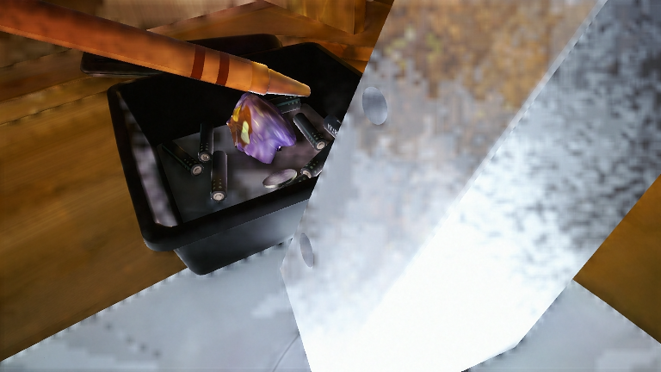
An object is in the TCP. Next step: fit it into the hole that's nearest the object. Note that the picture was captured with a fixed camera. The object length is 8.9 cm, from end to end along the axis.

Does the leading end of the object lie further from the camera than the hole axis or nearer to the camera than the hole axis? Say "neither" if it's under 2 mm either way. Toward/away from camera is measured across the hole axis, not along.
neither
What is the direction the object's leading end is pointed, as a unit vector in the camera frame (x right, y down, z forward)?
[0.90, 0.14, 0.42]
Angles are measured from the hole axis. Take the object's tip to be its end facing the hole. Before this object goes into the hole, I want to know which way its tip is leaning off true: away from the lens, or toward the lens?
Toward the lens
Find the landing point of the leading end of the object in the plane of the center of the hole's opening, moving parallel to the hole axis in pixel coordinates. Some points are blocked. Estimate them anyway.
[375, 104]
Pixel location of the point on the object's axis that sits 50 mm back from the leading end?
[54, 23]
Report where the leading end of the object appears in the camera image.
[308, 91]
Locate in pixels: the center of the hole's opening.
[374, 105]
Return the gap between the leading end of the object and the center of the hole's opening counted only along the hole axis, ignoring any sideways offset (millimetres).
20 mm
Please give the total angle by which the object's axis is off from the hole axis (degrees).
6°
